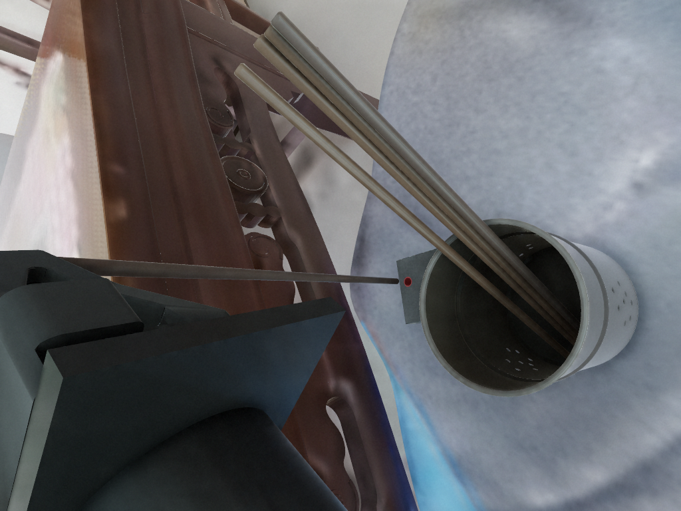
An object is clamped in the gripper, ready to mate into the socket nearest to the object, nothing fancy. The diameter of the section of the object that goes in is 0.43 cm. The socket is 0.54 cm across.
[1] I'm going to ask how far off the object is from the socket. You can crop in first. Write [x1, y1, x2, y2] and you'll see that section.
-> [320, 230, 420, 330]
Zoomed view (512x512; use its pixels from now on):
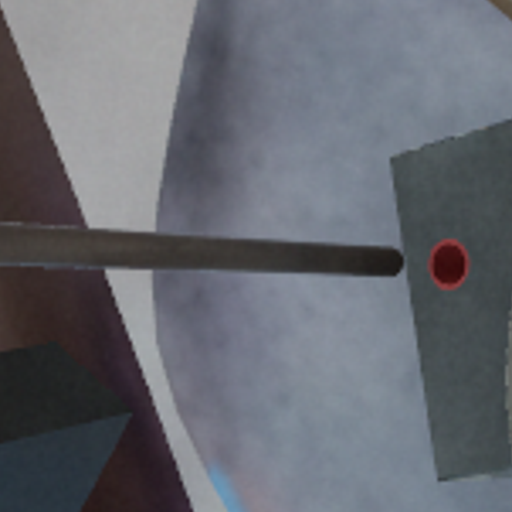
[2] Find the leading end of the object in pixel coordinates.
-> [395, 262]
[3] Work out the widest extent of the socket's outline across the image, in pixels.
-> 42
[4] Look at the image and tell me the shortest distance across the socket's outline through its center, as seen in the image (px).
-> 33
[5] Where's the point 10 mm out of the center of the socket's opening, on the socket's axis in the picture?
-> [401, 261]
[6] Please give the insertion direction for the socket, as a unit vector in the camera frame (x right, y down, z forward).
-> [0.72, 0.08, 0.69]
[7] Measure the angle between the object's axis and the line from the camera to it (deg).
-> 38
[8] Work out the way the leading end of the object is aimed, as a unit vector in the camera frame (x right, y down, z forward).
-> [0.72, 0.07, 0.70]
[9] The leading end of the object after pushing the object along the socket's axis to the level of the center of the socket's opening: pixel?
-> [432, 264]
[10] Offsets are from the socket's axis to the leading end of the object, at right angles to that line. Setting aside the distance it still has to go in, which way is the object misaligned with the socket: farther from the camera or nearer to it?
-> Farther
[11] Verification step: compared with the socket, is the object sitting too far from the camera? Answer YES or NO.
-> YES
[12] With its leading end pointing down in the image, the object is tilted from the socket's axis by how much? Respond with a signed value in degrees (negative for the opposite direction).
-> 0
